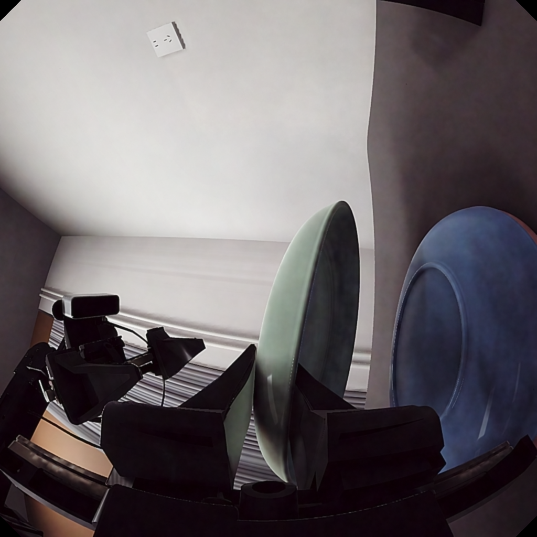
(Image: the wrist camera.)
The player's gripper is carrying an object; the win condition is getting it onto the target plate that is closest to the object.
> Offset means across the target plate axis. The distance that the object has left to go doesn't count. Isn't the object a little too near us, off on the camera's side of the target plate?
No

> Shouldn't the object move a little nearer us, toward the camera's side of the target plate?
Yes

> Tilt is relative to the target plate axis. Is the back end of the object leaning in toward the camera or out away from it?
away

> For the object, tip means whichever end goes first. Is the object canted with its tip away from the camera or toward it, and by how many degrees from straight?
Tip toward the camera, 13.6°

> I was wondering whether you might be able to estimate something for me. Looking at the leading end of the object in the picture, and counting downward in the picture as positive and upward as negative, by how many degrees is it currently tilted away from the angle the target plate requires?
+3.0°

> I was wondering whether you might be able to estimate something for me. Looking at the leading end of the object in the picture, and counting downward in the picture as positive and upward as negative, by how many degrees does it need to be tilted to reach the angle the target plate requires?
-3.0°
